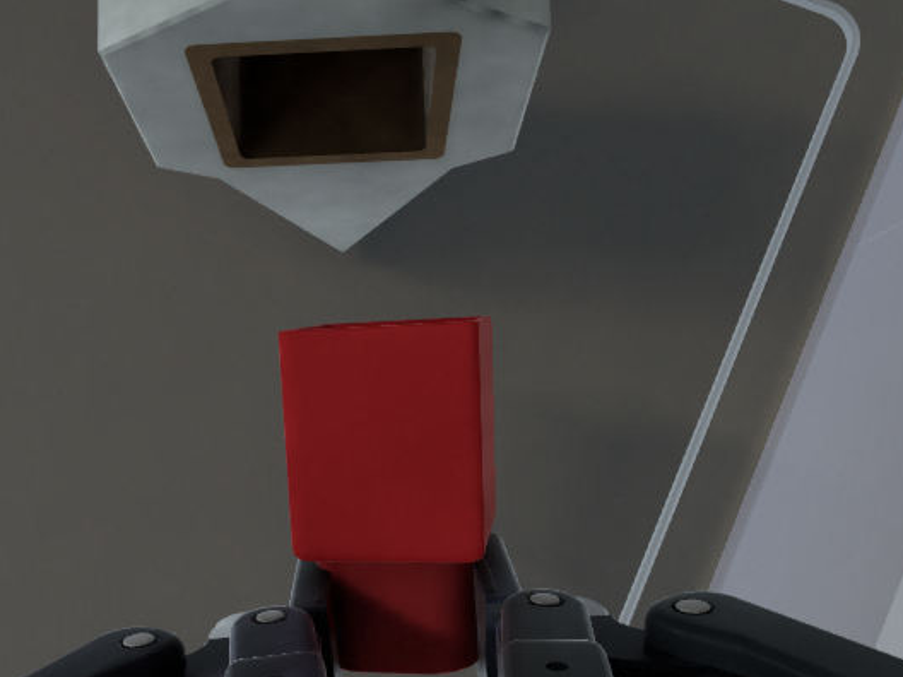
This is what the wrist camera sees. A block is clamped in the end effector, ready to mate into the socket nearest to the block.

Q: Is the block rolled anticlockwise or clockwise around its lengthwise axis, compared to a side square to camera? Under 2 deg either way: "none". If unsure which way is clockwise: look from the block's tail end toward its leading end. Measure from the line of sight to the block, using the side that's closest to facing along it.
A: Anticlockwise
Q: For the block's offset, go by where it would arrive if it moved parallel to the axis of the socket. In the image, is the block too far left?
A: No
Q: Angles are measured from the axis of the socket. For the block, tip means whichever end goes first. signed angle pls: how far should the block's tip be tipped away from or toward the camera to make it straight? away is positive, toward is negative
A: +17°
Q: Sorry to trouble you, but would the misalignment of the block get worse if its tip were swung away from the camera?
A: No
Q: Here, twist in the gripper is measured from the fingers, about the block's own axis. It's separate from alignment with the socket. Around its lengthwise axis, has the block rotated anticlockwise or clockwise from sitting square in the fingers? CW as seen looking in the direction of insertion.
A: Anticlockwise
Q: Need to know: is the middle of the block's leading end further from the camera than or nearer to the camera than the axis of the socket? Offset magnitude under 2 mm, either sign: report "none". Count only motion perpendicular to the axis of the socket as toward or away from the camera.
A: none
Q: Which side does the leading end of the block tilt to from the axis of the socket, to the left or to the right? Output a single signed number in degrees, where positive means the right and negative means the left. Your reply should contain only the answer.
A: -1
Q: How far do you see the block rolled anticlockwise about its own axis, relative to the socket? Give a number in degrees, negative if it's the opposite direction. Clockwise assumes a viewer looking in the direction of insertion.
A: 11
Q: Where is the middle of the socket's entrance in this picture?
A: (328, 108)
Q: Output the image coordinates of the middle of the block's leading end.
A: (391, 322)
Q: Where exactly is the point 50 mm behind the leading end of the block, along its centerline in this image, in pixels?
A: (403, 604)
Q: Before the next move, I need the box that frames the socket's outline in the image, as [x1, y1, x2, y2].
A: [209, 45, 437, 159]
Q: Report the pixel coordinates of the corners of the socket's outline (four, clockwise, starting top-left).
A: (209, 57), (437, 45), (425, 150), (241, 159)
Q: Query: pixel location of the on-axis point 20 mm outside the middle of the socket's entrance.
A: (331, 218)
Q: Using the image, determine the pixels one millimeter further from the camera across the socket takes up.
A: 2.9
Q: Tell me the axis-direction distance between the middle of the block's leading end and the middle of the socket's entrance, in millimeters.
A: 39.1 mm
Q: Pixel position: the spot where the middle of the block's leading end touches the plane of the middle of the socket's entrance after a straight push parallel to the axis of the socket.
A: (384, 104)
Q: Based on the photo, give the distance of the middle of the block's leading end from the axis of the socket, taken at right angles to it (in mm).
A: 9.8 mm
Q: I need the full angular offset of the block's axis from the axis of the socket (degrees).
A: 17 deg
